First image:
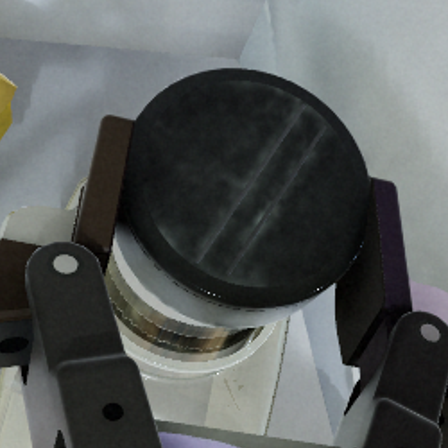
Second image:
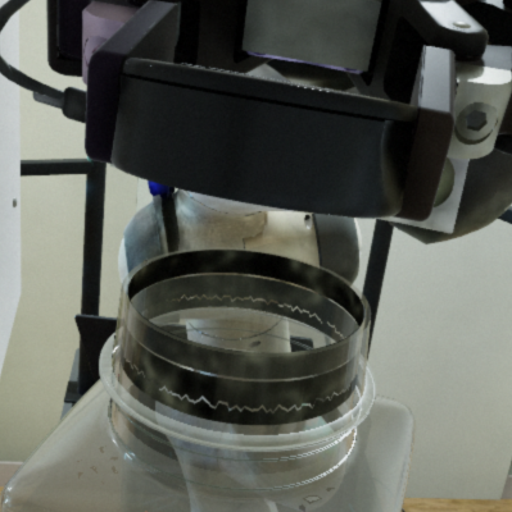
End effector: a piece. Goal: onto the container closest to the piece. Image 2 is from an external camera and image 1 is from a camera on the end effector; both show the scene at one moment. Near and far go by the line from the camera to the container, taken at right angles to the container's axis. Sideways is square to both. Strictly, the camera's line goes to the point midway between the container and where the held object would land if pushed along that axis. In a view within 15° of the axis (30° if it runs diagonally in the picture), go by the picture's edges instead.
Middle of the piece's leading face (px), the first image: (231,212)
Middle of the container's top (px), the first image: (202,243)
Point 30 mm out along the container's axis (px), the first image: (239,176)
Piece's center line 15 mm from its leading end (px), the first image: (248,187)
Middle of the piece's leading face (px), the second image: (255,185)
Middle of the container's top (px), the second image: (246,295)
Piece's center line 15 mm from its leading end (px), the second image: (269,105)
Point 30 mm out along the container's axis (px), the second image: (263,145)
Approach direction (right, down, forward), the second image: [-0.09, 0.90, 0.43]
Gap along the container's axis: 21.1 mm
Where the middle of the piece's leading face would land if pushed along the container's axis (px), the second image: (243,286)
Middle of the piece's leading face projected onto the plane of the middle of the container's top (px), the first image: (205,256)
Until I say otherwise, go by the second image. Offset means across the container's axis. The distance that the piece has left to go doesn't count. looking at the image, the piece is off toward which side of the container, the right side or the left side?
the left side
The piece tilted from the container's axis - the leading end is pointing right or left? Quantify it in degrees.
Left, 3.6 deg
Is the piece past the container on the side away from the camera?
Yes
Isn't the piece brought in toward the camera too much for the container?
No
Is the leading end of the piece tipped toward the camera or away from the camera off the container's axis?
Toward
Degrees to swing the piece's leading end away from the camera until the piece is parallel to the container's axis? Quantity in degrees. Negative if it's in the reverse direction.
11.7
